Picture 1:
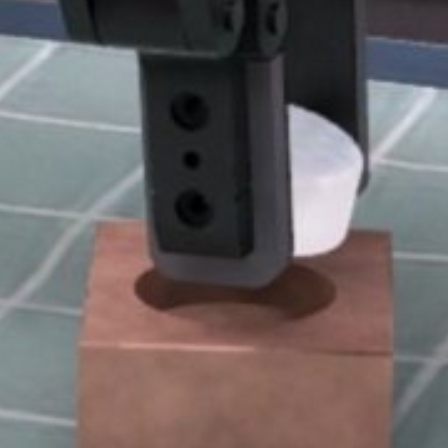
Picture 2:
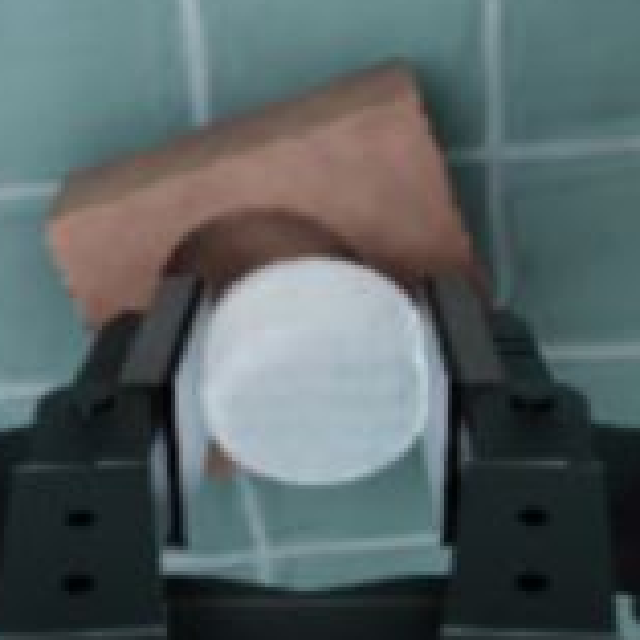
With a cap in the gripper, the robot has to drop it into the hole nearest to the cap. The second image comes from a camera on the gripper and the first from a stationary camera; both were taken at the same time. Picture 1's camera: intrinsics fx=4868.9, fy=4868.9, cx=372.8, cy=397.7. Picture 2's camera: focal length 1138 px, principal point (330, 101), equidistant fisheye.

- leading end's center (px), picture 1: (253, 211)
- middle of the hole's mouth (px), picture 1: (235, 289)
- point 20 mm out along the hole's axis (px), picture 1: (239, 170)
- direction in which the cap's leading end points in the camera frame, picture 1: [-0.24, 0.87, 0.44]
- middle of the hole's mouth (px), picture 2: (264, 309)
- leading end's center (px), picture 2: (314, 343)
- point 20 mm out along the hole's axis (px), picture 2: (262, 375)
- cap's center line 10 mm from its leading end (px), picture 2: (314, 392)
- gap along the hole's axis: 11 mm
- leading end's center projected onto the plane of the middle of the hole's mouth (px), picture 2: (312, 309)
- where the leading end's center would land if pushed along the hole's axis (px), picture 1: (251, 275)
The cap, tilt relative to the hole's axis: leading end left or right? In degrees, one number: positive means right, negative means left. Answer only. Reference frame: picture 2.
1.1
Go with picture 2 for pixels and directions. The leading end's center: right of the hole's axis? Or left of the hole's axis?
right
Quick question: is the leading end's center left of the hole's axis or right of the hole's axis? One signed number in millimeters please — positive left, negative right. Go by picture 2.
-7
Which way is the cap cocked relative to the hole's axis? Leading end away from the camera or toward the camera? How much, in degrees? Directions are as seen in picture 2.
toward, 13.1°
